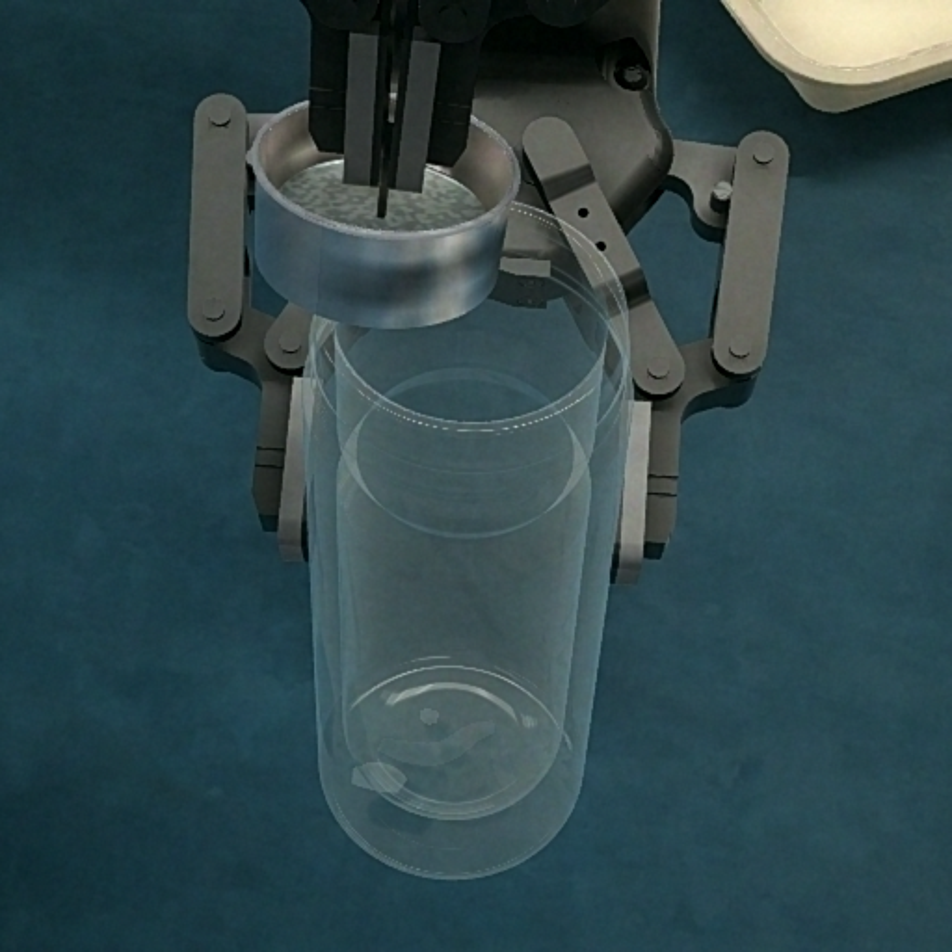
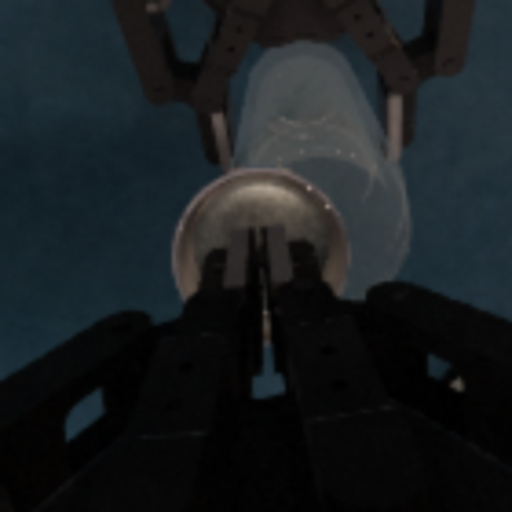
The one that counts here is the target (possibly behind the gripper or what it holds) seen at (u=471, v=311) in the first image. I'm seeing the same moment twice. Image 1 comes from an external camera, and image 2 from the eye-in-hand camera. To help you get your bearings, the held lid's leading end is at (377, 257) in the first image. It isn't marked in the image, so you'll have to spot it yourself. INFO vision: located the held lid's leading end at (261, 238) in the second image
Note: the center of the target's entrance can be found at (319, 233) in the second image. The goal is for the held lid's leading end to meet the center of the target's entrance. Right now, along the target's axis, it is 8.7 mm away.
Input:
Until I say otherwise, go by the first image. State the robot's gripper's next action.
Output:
Tilt the held lid's tail end 4° to the left and 15° toward the viewer, pivoting on its leading end. Move the held lid 19 mm to the right and 6 mm toward the viewer. Then push it straight in.
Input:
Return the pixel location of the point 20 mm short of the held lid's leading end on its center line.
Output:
(385, 169)
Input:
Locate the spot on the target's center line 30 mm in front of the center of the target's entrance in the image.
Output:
(476, 205)
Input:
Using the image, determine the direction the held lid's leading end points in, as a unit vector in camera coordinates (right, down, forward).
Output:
[-0.11, 0.77, 0.62]
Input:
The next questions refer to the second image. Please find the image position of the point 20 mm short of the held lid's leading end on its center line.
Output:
(261, 255)
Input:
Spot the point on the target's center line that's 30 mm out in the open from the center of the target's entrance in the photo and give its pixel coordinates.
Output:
(325, 283)
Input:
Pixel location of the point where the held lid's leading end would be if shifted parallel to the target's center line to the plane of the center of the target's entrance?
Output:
(262, 226)
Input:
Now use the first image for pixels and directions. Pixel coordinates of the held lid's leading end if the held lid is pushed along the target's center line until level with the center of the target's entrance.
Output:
(377, 287)
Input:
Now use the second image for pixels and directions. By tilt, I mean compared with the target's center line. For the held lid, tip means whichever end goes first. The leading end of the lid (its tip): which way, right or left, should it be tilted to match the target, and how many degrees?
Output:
Right, 2°
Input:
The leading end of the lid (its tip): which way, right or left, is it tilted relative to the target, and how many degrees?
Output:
Left, 2°
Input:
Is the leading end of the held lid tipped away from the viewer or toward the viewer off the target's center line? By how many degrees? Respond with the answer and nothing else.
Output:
15° away
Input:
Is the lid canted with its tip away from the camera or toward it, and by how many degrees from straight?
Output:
Tip away from the camera, 15°
